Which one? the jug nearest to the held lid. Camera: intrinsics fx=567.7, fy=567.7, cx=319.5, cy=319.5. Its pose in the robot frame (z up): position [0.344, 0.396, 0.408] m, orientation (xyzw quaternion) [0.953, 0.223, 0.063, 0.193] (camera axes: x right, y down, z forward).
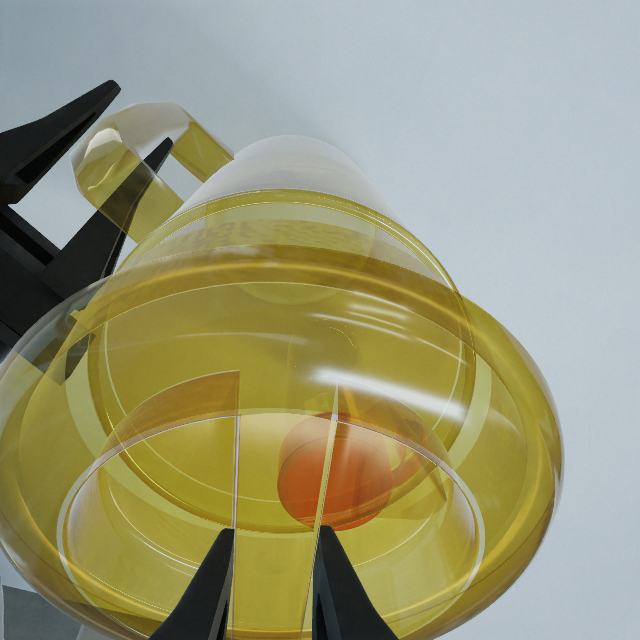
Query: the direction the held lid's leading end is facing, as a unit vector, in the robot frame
[-0.08, 0.18, -0.98]
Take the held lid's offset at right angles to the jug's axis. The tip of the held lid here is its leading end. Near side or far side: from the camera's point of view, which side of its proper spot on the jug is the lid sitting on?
Near side
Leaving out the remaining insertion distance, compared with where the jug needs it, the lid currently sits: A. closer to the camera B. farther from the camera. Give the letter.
A
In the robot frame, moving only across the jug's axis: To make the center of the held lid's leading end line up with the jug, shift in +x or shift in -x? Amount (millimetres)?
+x, 5.2 mm
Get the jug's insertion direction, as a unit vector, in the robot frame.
[0.00, 0.00, -1.00]
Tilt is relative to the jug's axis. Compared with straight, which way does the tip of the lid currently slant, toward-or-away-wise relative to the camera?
Toward the camera
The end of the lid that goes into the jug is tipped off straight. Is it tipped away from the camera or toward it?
toward
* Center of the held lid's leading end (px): [281, 411]
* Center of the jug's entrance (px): [284, 386]
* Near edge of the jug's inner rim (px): [293, 200]
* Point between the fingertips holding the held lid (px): [275, 543]
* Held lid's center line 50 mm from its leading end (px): [274, 553]
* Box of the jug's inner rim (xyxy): [95, 200, 467, 529]
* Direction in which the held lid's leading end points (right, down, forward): [-0.02, -0.56, 0.83]
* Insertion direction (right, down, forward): [-0.03, -0.40, 0.92]
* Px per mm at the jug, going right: 2.6
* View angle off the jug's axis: 30.0°
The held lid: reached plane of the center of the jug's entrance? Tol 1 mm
No
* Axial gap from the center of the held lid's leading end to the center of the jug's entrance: 37.0 mm
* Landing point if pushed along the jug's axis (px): [284, 358]
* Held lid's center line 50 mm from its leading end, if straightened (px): [275, 526]
